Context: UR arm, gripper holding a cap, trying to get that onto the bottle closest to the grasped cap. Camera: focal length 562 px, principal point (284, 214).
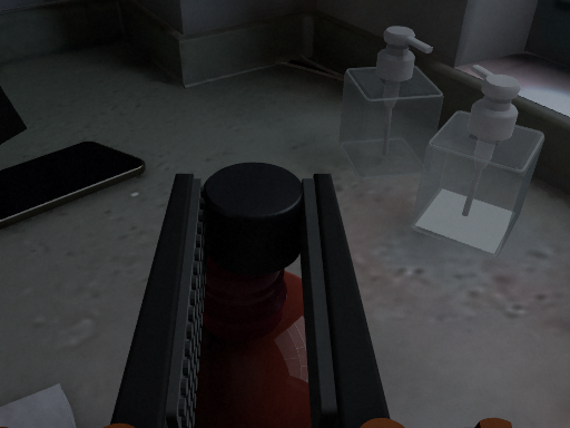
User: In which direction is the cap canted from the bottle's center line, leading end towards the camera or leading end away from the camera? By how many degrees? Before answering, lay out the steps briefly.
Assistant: If it were straight, the cap would be seen about 51° from end-on
It's seen about 51° from end-on
Its rear end leans 51 - 51 = 0°
So: 0°

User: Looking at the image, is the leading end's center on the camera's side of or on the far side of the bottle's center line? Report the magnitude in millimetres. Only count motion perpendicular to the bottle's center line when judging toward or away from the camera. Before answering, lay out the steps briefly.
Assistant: Leading end at (254, 244), bottle at (239, 255)
Gap along the axis ≈ 2.4 mm
Pushed straight on, it lands at (254, 250)
Its miss has a component of 4.3 px away from the camera
Scale that way ≈ 2.38 px/mm
Offset = 4.3 / 2.38 = 1.8 mm
So: Far side, 1.8 mm
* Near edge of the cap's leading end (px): (255, 276)
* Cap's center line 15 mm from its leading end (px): (254, 198)
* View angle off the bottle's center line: 49°
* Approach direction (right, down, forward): [-0.02, 0.80, 0.59]
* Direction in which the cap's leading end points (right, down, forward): [-0.03, 0.81, 0.59]
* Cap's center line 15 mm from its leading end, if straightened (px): (253, 198)
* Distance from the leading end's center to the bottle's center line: 4.4 mm
